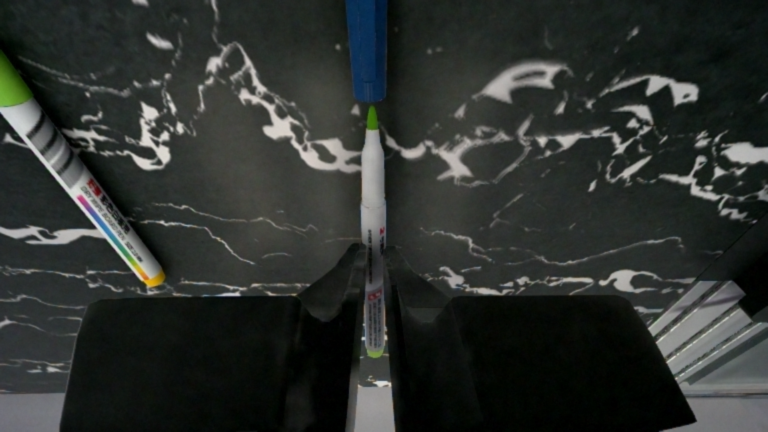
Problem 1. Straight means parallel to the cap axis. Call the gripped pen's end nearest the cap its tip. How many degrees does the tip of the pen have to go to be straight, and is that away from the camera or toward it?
8°, toward the camera
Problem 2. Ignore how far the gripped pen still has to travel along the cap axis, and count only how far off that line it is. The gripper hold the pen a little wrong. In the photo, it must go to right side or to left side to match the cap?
Left side
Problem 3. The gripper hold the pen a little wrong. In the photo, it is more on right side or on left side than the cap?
Right side
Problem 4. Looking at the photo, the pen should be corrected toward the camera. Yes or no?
No
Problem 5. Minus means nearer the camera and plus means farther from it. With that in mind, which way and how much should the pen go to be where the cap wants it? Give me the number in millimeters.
+6.3 mm
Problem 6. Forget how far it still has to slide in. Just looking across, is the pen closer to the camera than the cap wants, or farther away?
closer
